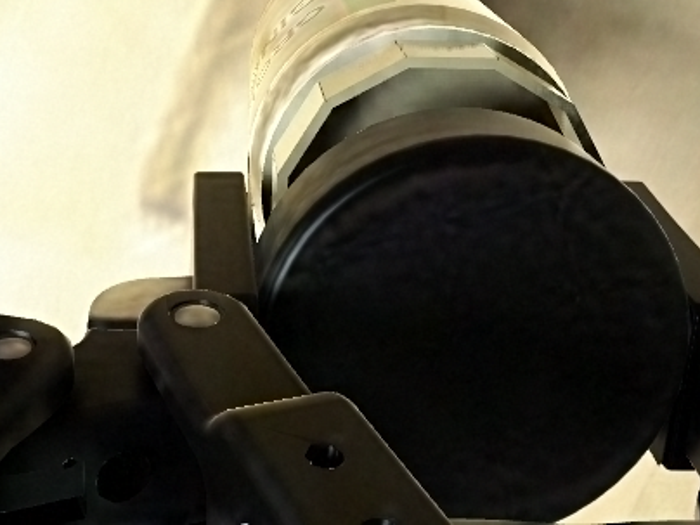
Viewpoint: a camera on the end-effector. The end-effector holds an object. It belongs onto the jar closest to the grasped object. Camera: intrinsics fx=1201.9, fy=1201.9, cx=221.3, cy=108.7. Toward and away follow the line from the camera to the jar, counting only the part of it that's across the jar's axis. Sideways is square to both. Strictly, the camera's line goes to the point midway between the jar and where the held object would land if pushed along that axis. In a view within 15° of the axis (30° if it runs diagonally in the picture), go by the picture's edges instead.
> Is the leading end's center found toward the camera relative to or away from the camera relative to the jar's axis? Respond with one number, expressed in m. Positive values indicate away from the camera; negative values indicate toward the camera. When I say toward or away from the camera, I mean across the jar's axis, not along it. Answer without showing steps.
+0.007

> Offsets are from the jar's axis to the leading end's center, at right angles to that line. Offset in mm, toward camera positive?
-7 mm

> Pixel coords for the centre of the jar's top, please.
(440, 221)

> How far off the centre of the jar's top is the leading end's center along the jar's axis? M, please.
0.007 m

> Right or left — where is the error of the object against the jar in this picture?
Left

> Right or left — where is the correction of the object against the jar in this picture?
Right

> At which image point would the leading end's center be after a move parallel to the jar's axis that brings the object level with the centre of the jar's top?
(435, 278)

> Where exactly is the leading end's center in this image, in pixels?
(445, 300)

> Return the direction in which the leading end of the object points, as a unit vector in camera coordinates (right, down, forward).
[-0.03, -0.22, 0.97]

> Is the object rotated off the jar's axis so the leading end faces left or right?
left

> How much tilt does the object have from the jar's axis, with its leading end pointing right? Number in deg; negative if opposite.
-2

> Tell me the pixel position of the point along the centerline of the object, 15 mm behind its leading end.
(473, 352)
